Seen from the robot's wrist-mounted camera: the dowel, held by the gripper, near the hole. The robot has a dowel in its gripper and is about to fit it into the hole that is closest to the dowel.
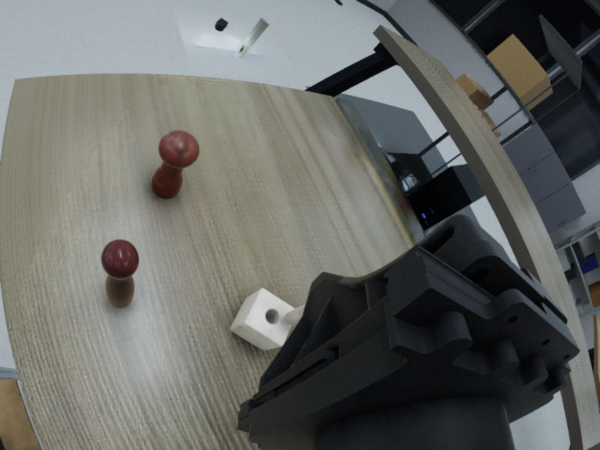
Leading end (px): [289, 318]
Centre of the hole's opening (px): [272, 316]
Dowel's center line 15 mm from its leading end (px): [301, 313]
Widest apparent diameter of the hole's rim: 16 px
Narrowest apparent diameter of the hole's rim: 14 px
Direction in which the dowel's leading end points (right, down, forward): [-0.48, 0.45, 0.75]
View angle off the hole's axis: 30°
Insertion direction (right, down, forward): [-0.53, 0.44, 0.73]
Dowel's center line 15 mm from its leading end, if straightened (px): [302, 314]
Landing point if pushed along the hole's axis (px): [287, 319]

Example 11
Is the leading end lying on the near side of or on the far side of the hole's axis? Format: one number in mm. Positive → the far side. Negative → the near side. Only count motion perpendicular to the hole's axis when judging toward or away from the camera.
+9.5
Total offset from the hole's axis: 11.1 mm
